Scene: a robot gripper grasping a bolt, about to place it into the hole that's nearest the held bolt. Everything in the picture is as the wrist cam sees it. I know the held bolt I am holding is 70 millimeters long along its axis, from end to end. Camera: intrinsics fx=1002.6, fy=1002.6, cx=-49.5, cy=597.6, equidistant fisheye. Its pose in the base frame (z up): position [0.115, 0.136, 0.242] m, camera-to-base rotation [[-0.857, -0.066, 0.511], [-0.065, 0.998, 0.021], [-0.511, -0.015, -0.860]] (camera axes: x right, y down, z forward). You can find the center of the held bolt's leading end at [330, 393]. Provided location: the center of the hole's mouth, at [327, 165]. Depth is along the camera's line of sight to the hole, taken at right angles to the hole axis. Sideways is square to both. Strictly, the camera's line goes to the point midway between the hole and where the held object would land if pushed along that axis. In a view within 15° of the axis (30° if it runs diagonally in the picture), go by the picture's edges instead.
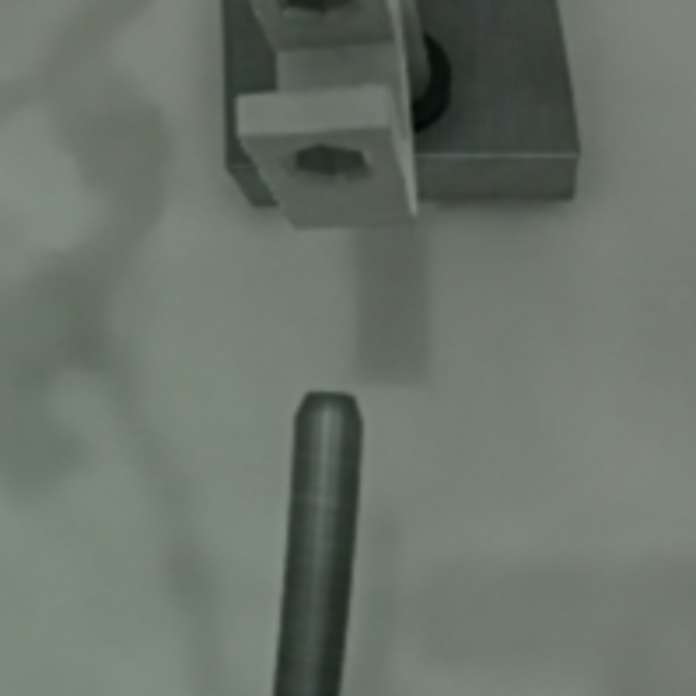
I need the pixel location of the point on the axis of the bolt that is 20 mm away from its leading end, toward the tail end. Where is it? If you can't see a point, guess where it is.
[318, 572]

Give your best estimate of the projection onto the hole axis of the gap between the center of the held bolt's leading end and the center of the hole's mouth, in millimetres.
30

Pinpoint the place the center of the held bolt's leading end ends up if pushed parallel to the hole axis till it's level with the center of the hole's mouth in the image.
[326, 147]

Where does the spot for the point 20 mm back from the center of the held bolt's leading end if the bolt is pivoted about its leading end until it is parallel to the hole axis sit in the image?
[323, 574]

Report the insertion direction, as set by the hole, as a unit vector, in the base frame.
[0.00, -1.00, 0.00]

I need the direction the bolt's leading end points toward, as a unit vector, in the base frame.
[-0.05, -0.99, 0.13]

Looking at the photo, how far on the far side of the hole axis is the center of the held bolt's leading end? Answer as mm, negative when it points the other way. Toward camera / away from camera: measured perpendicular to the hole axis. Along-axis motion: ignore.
-6

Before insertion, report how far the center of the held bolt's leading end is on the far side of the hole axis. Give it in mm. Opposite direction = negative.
-6

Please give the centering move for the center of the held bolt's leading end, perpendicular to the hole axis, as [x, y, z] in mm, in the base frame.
[0.9, 0.0, -5.4]

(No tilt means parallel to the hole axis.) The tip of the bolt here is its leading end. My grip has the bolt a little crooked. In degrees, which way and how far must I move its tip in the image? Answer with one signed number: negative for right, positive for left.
2°

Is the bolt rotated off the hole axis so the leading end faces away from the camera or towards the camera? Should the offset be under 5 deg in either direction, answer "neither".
towards

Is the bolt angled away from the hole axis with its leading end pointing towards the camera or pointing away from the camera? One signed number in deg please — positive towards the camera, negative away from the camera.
+8
